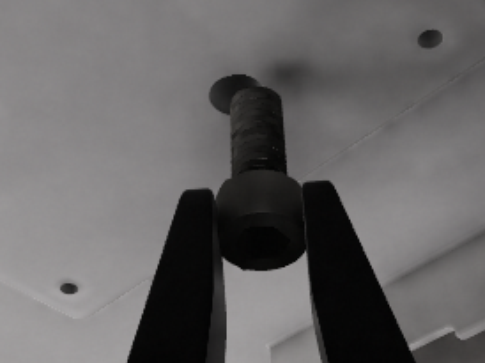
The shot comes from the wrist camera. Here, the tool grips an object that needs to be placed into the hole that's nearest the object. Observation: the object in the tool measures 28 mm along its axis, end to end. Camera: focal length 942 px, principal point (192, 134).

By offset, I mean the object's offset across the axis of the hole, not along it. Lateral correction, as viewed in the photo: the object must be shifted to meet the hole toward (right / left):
Left
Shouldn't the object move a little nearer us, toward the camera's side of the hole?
No
